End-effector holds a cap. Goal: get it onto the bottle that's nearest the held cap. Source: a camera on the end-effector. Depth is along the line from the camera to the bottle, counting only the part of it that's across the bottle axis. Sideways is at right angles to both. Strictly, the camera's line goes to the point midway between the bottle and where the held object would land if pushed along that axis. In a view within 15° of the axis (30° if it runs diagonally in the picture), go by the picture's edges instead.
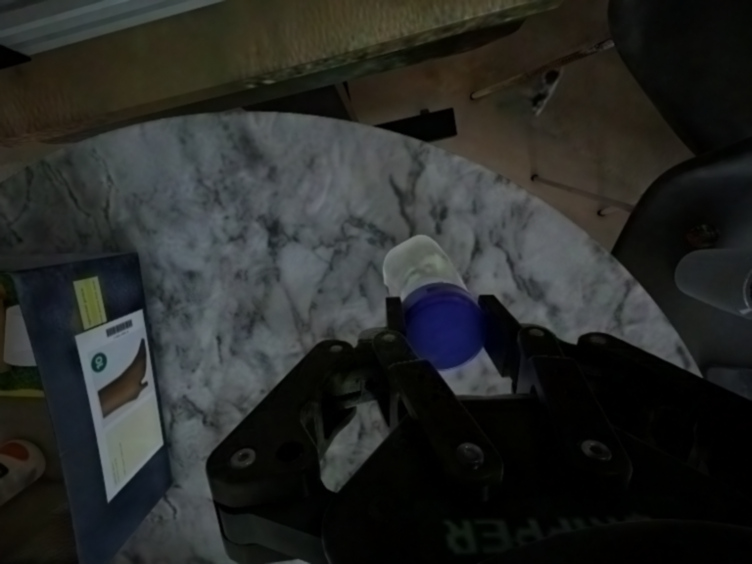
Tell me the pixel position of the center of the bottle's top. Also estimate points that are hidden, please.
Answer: (433, 310)
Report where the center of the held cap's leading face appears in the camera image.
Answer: (437, 319)
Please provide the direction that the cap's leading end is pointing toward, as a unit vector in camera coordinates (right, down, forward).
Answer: [-0.01, -0.37, 0.93]
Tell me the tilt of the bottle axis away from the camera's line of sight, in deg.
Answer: 17°
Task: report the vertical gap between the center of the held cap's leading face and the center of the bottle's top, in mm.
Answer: 34.6 mm
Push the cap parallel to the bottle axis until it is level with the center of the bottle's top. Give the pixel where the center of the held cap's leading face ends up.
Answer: (430, 301)
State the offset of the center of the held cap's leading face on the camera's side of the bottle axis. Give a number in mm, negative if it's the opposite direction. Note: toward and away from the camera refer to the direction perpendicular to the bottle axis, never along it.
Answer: +5.6
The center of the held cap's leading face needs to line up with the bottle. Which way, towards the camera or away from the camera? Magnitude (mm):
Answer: Away, 5.6 mm
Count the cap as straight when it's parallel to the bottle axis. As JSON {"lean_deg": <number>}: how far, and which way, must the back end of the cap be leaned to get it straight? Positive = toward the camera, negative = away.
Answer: {"lean_deg": 11}
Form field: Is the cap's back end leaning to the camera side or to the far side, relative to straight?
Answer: The back end leans 11° to the far side.
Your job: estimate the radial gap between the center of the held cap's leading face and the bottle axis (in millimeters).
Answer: 5.6 mm
